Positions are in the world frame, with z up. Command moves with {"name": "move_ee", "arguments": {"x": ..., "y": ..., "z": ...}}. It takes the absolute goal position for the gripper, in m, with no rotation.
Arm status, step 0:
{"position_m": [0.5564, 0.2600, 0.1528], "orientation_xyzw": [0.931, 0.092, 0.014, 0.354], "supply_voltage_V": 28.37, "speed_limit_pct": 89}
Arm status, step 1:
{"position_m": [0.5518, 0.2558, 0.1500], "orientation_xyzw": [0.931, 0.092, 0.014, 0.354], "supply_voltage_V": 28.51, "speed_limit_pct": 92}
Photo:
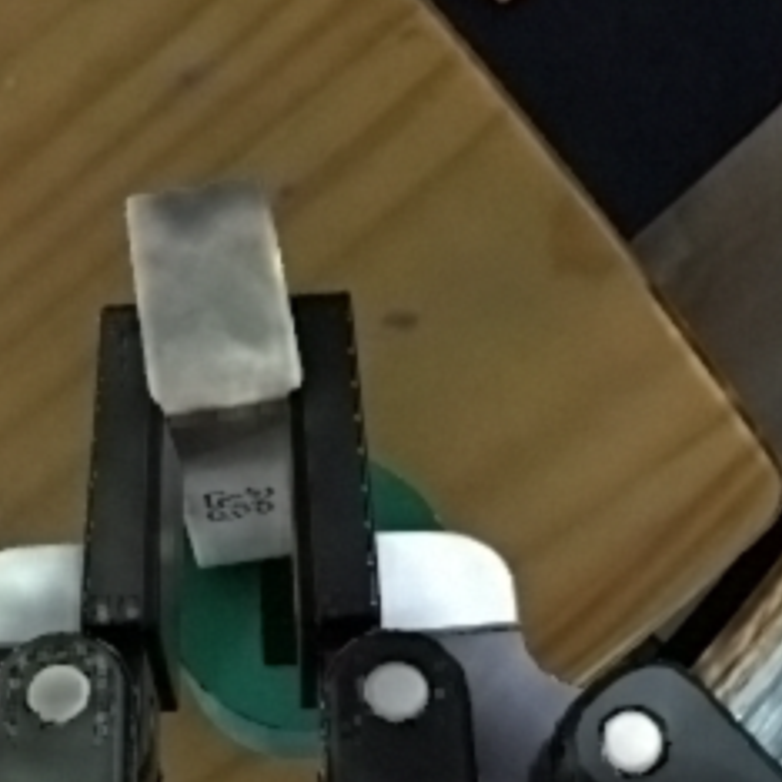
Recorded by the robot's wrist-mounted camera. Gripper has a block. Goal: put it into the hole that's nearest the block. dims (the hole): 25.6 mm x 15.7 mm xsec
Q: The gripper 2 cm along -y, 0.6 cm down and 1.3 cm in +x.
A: {"name": "move_ee", "arguments": {"x": 0.5648, "y": 0.2358, "z": 0.1440}}
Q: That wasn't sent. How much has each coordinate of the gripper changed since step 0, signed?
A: [-0.0046, -0.0042, -0.0028]
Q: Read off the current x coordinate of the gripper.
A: 0.5518
